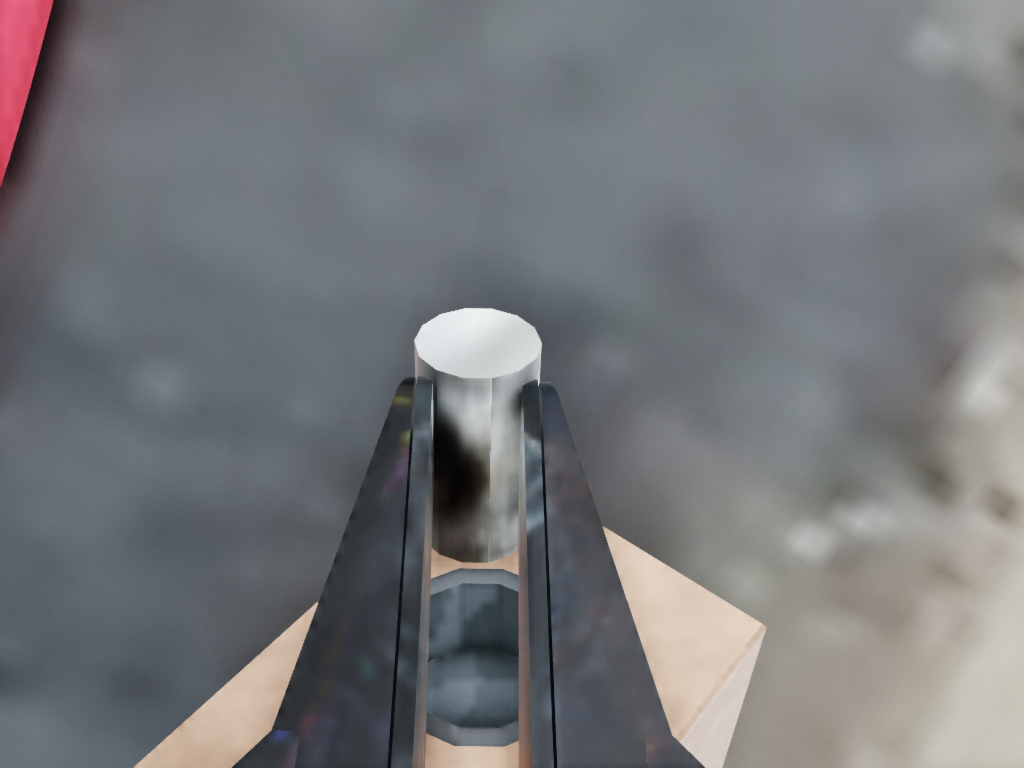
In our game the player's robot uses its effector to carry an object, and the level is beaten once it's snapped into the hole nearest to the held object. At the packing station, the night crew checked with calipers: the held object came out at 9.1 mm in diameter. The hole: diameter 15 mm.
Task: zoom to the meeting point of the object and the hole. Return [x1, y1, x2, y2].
[130, 208, 690, 768]
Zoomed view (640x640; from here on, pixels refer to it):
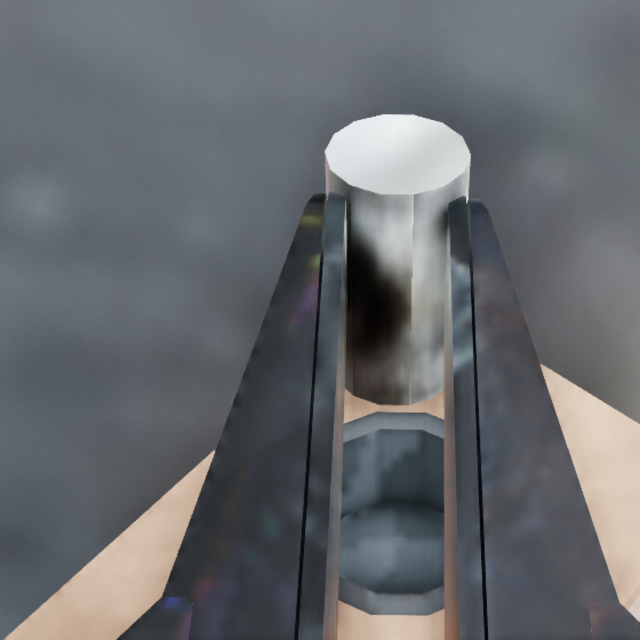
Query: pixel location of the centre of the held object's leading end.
(395, 360)
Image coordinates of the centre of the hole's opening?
(400, 507)
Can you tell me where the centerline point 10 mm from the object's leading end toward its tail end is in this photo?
(396, 249)
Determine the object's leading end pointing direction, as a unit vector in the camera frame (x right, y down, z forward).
[-0.03, 0.81, 0.59]
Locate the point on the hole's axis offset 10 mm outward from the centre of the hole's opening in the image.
(401, 429)
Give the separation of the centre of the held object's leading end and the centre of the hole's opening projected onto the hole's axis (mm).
14.6
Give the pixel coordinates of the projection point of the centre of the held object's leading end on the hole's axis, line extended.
(402, 390)
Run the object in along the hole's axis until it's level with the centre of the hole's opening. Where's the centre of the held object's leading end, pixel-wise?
(393, 479)
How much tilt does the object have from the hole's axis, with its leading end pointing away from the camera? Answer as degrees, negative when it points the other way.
-9
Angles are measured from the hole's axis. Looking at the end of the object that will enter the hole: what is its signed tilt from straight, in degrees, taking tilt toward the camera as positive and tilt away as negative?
9°
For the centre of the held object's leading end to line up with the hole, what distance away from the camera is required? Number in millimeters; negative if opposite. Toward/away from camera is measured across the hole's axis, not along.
-2.6
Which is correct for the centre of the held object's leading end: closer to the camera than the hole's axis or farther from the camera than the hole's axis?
Farther
